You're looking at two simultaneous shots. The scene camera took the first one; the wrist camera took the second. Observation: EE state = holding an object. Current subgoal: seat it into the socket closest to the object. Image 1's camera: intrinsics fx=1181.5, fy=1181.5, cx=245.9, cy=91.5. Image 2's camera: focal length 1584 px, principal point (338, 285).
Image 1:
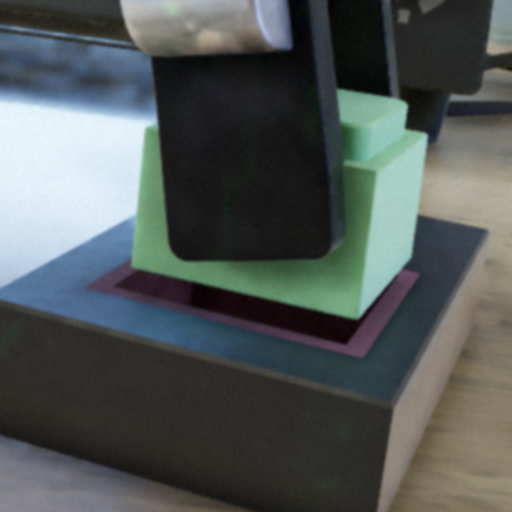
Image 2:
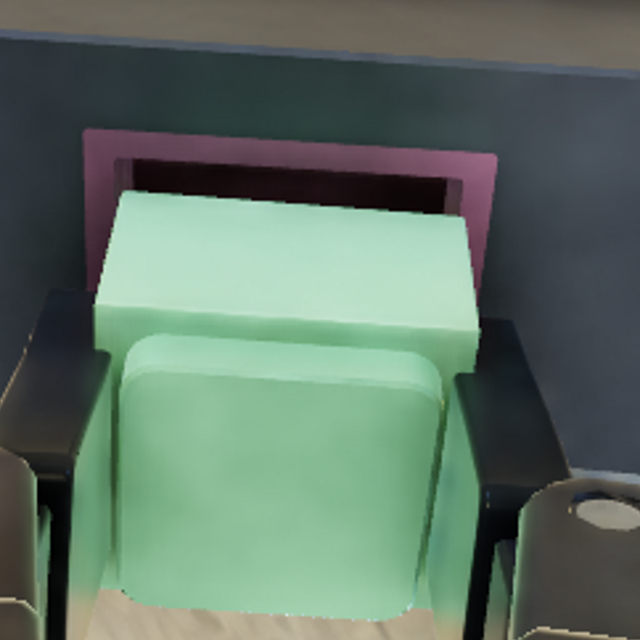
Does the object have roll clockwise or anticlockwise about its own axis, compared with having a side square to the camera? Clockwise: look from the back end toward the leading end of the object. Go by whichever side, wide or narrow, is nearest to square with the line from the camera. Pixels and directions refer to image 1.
Clockwise
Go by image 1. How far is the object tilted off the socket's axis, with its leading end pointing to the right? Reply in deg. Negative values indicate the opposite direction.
1
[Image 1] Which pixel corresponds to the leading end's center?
(278, 262)
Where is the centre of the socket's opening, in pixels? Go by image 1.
(264, 280)
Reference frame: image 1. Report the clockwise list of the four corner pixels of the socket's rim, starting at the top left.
(112, 286), (199, 229), (398, 274), (346, 345)
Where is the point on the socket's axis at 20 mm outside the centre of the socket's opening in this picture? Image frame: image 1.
(283, 143)
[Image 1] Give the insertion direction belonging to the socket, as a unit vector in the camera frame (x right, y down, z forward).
[-0.13, 0.98, 0.18]
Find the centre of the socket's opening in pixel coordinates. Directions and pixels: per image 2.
(281, 311)
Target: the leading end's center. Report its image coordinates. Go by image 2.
(282, 343)
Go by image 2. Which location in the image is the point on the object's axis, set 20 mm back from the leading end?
(275, 474)
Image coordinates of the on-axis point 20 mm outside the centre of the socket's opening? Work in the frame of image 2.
(272, 440)
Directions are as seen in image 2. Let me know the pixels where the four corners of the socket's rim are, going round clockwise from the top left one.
(114, 157), (464, 178), (430, 449), (117, 431)
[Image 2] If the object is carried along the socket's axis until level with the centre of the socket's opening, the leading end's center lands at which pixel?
(283, 326)
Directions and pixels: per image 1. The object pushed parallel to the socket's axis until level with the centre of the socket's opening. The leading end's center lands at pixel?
(276, 282)
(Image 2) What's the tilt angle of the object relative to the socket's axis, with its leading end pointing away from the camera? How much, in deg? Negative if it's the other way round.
1
